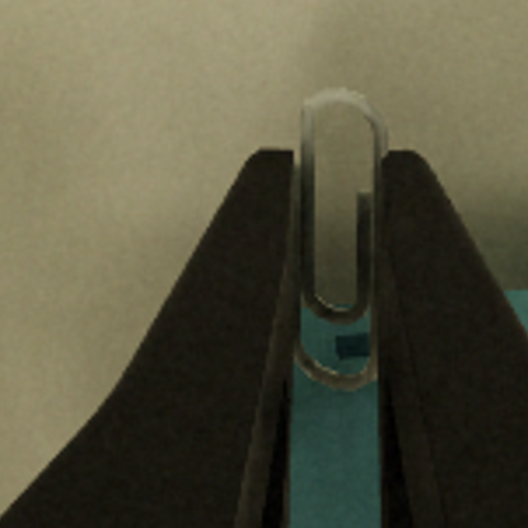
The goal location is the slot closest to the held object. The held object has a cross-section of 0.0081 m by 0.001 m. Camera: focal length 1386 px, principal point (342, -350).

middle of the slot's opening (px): (390, 342)
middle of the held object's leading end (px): (334, 386)
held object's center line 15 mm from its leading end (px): (335, 240)
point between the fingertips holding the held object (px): (336, 213)
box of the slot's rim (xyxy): [333, 327, 446, 358]
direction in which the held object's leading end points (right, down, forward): [-0.01, 0.93, 0.35]
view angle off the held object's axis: 41°
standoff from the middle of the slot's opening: 1.2 mm
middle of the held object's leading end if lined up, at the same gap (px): (390, 331)
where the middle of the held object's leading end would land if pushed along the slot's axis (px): (334, 398)
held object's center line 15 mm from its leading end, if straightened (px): (334, 228)

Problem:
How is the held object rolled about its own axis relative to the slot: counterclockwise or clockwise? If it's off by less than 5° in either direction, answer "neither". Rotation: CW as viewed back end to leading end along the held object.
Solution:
clockwise

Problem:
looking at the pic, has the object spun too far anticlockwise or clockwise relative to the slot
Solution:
clockwise

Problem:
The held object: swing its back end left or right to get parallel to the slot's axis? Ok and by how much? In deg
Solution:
0°

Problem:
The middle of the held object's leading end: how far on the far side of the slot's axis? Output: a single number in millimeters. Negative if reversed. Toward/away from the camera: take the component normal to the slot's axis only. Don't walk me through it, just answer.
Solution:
-6.1

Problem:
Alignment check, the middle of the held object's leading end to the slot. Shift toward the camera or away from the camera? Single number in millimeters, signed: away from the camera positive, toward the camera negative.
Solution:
+6.1

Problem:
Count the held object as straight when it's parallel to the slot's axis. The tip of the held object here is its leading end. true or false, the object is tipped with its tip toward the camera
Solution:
false

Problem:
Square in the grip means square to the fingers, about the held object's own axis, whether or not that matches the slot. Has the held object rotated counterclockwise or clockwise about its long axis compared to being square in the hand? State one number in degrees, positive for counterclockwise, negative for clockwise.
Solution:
-18
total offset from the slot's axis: 7.6 mm
